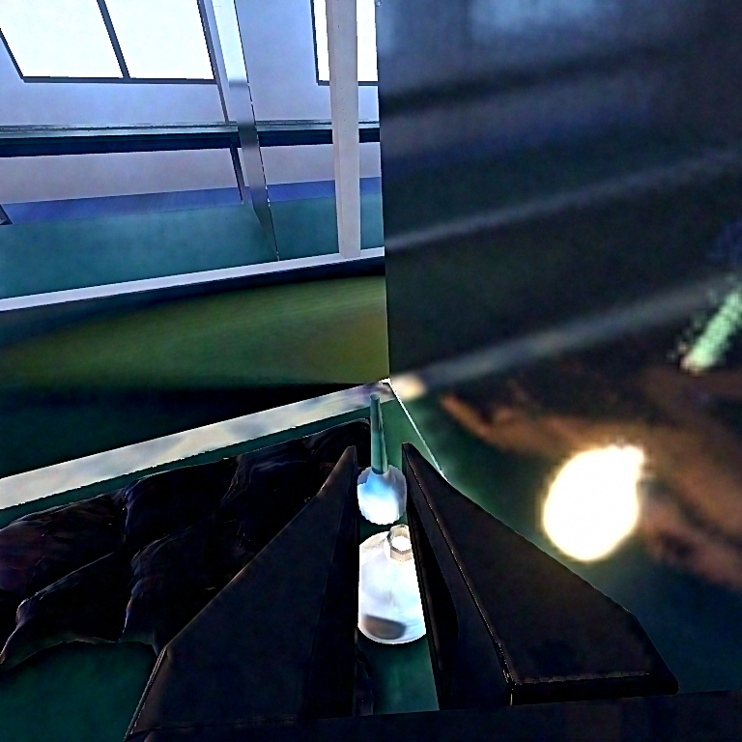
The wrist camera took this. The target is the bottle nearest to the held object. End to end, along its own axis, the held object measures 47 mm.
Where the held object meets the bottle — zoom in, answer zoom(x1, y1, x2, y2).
zoom(260, 360, 480, 580)
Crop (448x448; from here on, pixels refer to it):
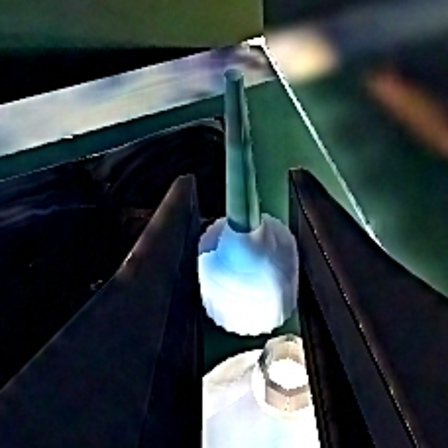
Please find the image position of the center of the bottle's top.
x=289, y=364
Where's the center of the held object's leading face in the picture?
x=249, y=288
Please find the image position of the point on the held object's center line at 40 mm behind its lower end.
x=236, y=113
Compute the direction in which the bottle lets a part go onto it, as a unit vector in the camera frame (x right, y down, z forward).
[0.00, 0.77, 0.63]
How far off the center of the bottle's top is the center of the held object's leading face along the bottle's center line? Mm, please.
34 mm
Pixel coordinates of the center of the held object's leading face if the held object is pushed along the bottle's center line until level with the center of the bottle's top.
x=245, y=382
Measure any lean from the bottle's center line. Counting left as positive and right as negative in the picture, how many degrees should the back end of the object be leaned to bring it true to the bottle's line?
-4°
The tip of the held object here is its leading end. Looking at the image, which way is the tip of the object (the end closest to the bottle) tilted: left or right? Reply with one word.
right
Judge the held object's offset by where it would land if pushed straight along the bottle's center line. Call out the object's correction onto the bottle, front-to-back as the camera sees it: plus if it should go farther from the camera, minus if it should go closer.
+5 mm
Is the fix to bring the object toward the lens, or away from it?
Away from the lens, 5 mm.
